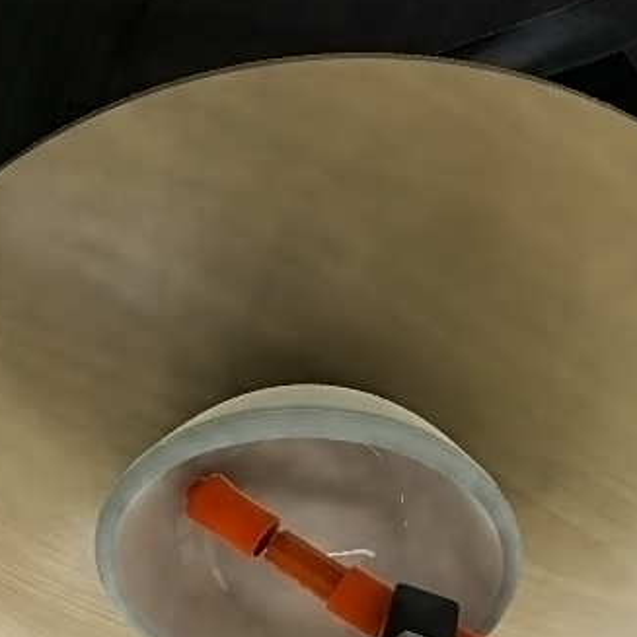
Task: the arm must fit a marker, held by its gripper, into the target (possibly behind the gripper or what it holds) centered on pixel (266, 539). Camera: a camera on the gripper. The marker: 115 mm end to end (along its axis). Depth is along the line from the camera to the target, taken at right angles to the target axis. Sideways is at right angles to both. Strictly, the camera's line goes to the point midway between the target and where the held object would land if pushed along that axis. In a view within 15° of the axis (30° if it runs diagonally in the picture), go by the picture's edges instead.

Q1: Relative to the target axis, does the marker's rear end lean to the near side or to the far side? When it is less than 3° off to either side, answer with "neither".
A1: near side

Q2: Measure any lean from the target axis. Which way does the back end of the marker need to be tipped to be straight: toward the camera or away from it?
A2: The back end needs to be tipped away from the camera.

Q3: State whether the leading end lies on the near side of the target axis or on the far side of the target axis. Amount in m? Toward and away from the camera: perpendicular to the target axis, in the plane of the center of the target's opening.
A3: Hard to tell from this view: somewhere between 0.002 m to the near side and 0.012 m to the far side. A closer look or another angle would help.
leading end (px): (275, 545)
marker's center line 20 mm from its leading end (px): (323, 576)
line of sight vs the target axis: 77.9°
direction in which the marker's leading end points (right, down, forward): [-0.79, -0.43, 0.44]
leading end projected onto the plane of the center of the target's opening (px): (268, 540)
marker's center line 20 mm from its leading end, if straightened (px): (324, 577)
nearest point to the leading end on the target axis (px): (274, 544)
